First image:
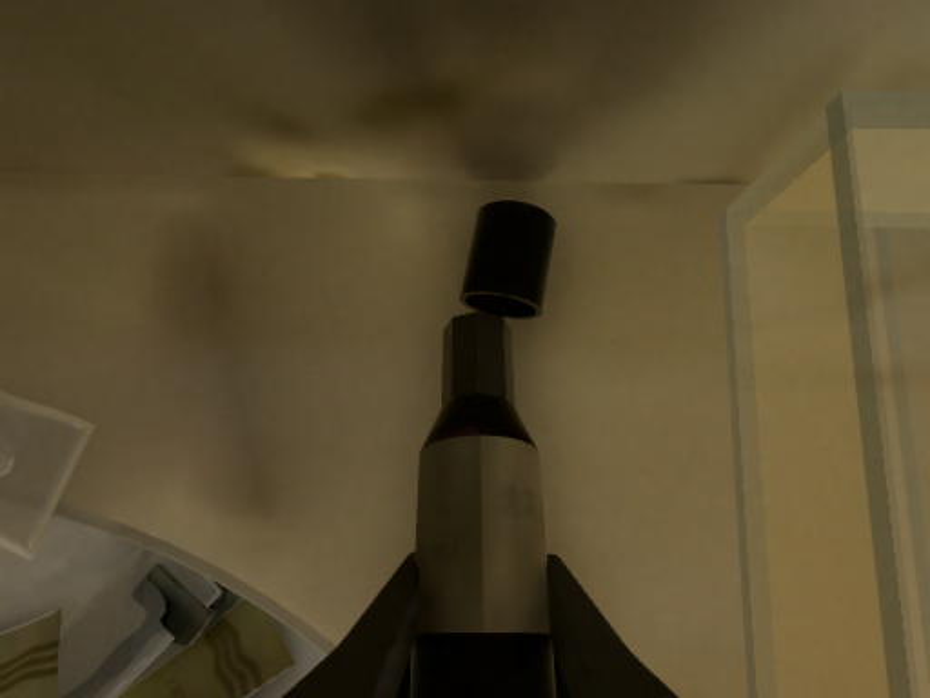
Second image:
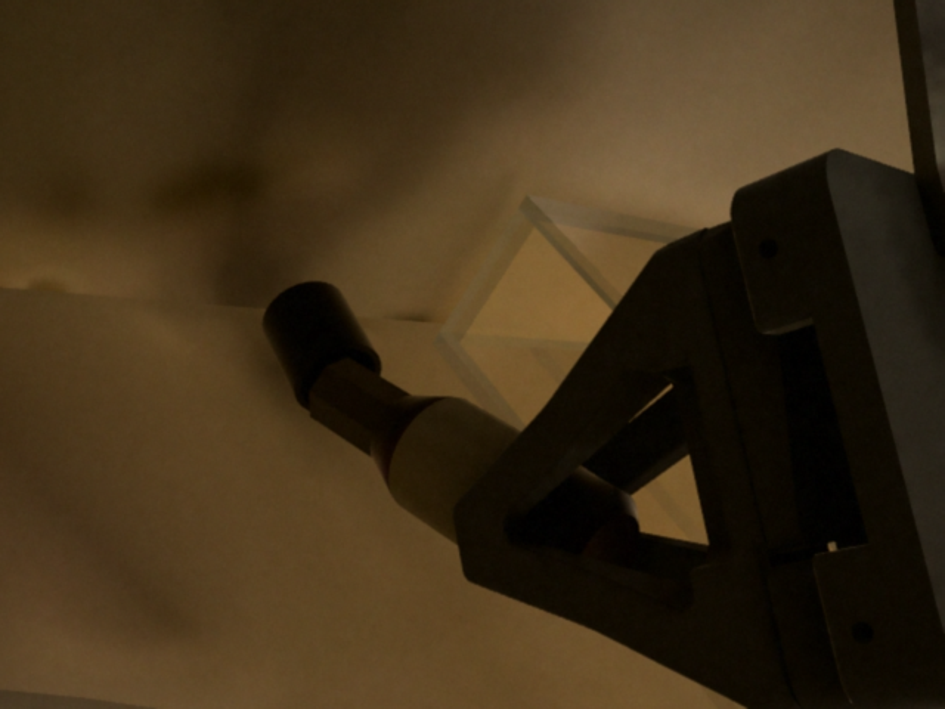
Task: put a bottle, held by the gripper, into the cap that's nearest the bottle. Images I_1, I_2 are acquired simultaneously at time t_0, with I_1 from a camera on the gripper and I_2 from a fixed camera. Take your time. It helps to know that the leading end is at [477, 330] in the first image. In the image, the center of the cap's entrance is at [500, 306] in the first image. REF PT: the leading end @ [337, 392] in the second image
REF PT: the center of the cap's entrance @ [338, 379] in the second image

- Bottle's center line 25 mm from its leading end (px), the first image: [478, 426]
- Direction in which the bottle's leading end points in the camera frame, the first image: [0.00, -0.86, 0.51]
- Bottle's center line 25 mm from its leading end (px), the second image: [413, 440]
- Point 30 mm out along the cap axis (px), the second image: [388, 471]
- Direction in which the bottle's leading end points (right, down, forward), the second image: [-0.70, -0.38, 0.61]
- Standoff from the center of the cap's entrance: 7.5 mm
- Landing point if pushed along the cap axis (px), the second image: [325, 370]
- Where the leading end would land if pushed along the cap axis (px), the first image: [482, 301]
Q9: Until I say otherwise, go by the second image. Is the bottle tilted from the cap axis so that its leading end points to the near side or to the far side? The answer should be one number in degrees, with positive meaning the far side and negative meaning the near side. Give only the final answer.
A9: 4.3
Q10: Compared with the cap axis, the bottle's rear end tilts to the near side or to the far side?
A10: Near side
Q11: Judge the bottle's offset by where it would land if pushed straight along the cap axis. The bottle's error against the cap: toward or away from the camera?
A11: Toward
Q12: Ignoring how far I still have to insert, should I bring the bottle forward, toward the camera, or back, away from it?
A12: I should bring it back.
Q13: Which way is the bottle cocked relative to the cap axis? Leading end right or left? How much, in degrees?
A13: Left, 21.4 degrees
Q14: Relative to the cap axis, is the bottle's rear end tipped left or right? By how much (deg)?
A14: Right, 21.4 degrees
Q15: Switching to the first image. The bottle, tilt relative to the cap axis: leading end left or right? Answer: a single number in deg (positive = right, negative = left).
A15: -10.3
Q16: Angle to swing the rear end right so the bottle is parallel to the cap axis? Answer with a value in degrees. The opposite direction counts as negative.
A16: -10.3
